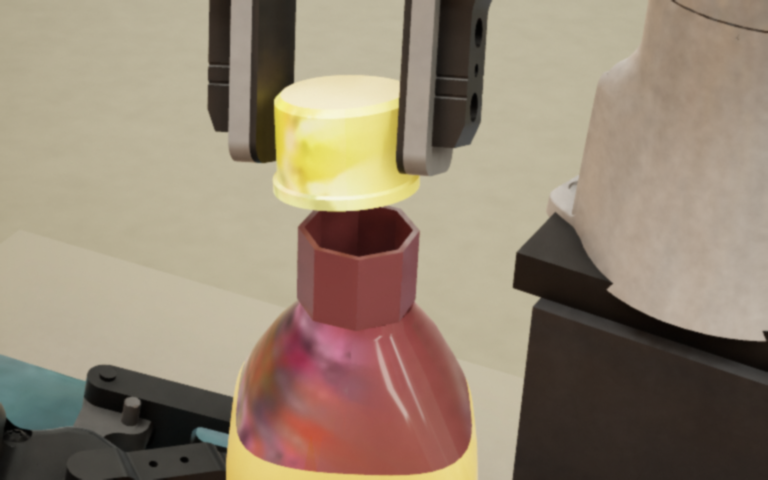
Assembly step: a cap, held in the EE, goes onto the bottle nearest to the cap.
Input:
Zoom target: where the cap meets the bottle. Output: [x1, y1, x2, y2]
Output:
[230, 90, 480, 340]
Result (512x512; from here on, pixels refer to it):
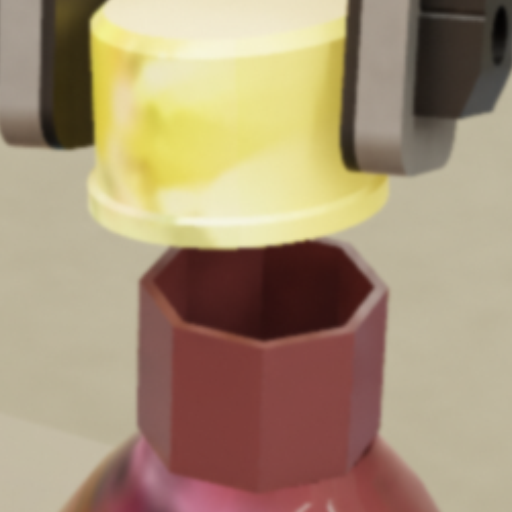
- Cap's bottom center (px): (238, 200)
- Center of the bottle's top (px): (263, 282)
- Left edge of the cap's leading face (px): (88, 204)
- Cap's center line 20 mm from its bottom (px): (231, 26)
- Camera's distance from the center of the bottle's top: 33.1 cm
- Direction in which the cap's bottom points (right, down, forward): [0.03, 0.92, 0.38]
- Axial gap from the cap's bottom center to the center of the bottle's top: 10 mm
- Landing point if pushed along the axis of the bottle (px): (236, 277)
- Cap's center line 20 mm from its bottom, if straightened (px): (244, 36)
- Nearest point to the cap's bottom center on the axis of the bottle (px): (267, 205)
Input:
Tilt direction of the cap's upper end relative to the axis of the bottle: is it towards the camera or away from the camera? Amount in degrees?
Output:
Away, 9 deg
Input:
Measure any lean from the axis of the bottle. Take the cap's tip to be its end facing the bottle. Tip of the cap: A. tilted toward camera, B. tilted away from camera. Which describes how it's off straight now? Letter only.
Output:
A
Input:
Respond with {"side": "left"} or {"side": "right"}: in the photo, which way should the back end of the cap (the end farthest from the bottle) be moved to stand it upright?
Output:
{"side": "right"}
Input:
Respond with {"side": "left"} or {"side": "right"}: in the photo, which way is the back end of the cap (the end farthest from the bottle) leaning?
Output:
{"side": "left"}
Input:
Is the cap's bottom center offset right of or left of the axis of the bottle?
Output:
Left
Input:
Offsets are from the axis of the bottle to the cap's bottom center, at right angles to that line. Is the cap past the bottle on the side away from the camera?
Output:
Yes
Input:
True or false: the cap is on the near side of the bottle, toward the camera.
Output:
False
